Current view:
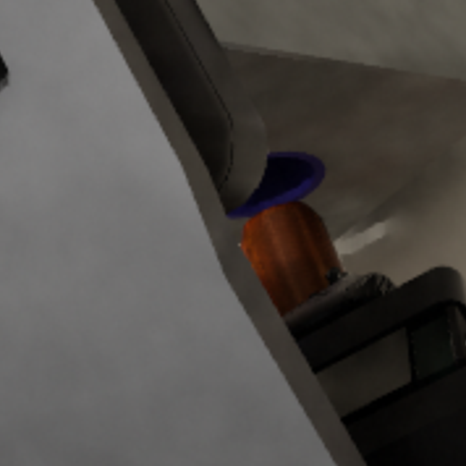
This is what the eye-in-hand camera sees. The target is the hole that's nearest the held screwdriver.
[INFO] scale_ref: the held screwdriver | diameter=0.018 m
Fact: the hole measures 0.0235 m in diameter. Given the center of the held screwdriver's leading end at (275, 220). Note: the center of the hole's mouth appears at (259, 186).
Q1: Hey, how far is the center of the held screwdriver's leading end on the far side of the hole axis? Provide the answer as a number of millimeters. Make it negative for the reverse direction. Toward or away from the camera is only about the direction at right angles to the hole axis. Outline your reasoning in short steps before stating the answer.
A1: Leading end at (275, 220), hole at (259, 186)
Gap along the axis ≈ 6.2 mm
Pushed straight in, it lands at (268, 193)
Its miss has a component of 9.0 px away from the camera
Scale that way ≈ 2.13 px/mm
Offset = 9.0 / 2.13 = 4.2 mm
=> 4.2
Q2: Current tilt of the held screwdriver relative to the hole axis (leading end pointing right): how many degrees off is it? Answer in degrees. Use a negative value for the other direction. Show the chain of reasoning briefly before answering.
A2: Leading end at (275, 220)
10 mm back along its center line: (293, 263)
If it were straight, that would be at (288, 265)
The difference has a component of 5.8 px right
At about 5.07 px/mm, that's 5.8 / 5.07 = 1.1 mm
Its tail end leans asin(1.1 / 10) = 6° that way, so its leading end points left
=> -6
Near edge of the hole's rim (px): (252, 160)
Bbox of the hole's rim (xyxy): [202, 156, 316, 214]
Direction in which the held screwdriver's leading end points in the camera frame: [-0.36, -0.83, 0.42]
